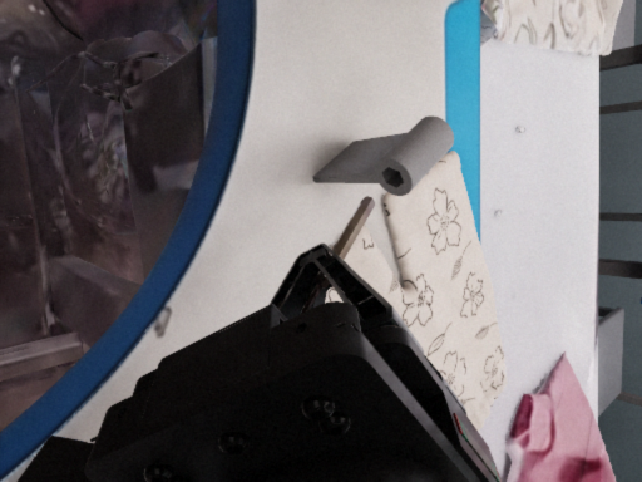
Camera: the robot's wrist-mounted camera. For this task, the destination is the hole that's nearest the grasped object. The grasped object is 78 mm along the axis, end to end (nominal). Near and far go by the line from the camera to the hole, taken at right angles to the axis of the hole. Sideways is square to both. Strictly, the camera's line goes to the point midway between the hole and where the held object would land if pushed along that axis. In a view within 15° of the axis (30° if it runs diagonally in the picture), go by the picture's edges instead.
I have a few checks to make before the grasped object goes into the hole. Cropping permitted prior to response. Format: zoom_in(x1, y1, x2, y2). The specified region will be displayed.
zoom_in(310, 140, 440, 270)
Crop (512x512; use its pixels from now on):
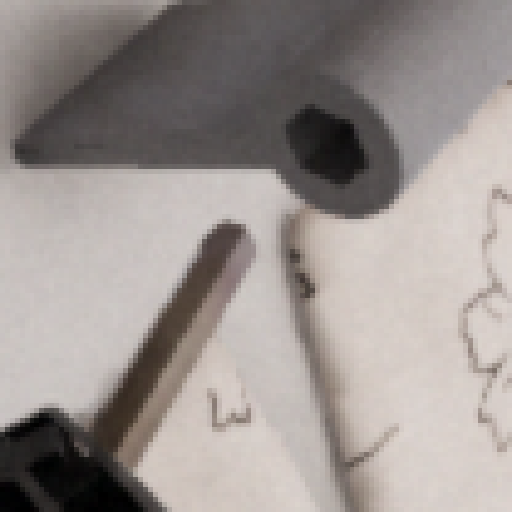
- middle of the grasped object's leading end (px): (235, 236)
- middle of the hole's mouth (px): (325, 146)
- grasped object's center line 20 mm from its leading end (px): (163, 361)
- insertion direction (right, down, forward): [0.62, -0.61, 0.49]
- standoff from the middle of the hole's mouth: 20.5 mm
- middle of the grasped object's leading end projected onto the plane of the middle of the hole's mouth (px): (331, 139)
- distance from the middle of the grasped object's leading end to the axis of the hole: 1.7 mm
